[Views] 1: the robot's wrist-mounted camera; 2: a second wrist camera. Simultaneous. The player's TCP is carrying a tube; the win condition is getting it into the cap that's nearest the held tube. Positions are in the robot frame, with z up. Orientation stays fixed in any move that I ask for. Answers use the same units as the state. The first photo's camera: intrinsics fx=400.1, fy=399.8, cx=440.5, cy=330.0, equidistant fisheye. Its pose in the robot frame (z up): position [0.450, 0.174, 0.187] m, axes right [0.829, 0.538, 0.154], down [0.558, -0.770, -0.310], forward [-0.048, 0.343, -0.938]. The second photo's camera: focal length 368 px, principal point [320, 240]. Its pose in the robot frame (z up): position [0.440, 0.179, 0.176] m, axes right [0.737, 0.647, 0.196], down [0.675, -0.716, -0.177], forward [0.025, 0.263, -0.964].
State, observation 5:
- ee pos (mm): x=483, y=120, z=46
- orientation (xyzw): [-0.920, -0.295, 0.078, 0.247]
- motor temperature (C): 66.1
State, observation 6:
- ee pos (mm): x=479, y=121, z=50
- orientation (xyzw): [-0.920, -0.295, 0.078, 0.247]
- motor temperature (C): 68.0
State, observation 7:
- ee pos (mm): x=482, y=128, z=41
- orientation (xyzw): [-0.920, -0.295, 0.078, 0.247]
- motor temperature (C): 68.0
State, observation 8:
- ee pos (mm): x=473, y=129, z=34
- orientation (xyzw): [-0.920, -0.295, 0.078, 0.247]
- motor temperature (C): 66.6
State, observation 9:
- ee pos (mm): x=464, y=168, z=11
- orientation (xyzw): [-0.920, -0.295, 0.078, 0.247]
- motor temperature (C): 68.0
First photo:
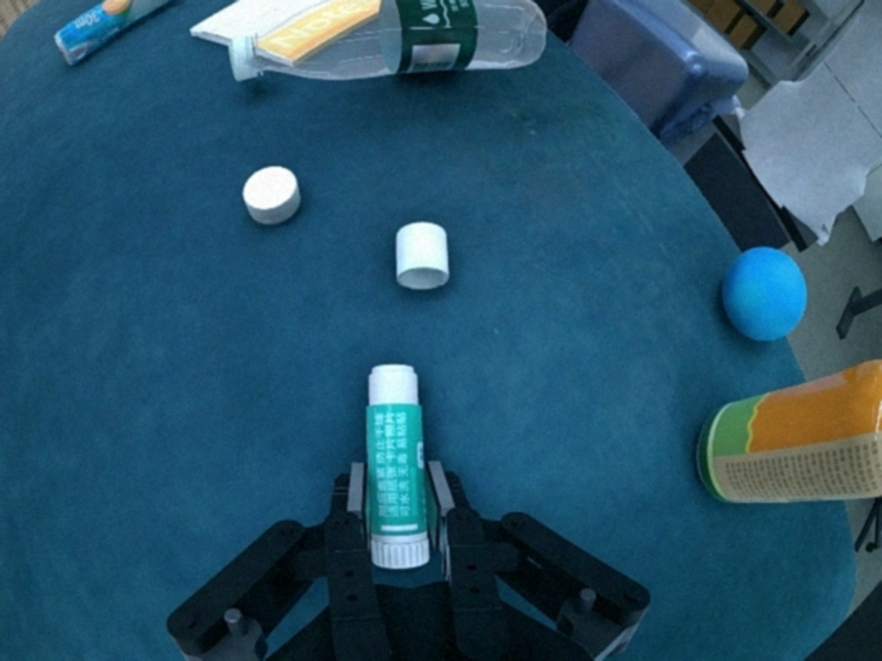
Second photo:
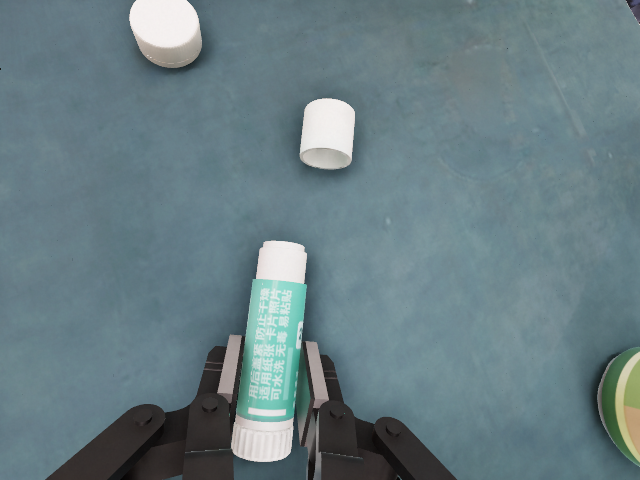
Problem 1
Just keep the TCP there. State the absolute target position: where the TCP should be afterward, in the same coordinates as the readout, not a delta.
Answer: x=464, y=168, z=11
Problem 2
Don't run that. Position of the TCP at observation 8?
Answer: x=473, y=129, z=34
